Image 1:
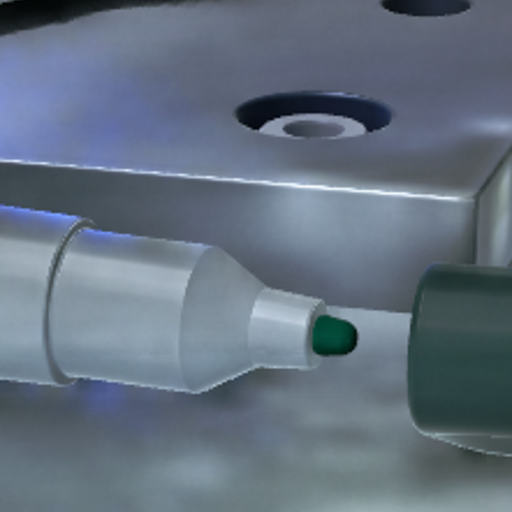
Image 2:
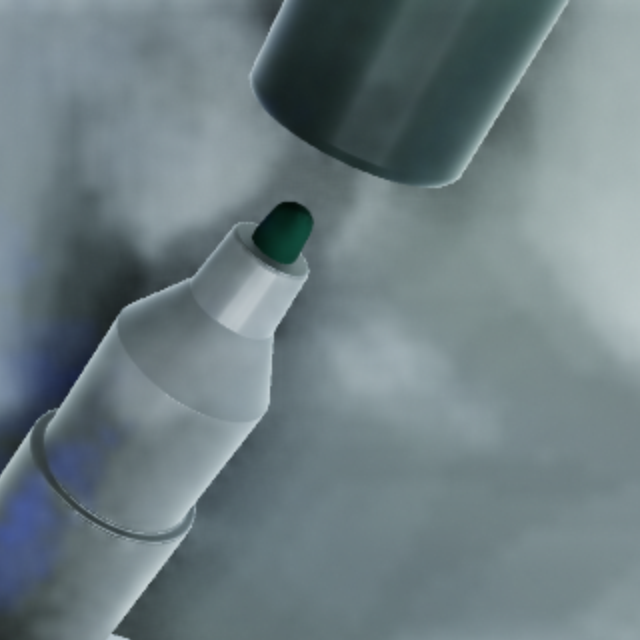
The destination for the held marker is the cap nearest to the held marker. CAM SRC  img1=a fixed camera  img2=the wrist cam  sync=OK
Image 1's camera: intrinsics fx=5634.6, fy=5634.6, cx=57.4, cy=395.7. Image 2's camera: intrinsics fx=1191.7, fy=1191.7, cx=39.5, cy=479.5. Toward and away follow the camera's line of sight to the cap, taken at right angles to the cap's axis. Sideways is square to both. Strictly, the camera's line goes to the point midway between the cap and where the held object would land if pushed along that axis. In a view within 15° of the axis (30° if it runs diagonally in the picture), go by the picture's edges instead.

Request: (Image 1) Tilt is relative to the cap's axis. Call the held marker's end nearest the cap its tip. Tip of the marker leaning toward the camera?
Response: Yes
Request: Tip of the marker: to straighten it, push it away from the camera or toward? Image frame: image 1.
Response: Away
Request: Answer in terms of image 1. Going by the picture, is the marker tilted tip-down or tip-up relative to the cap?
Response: tip-down
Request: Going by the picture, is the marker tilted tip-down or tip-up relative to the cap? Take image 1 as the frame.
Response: tip-down
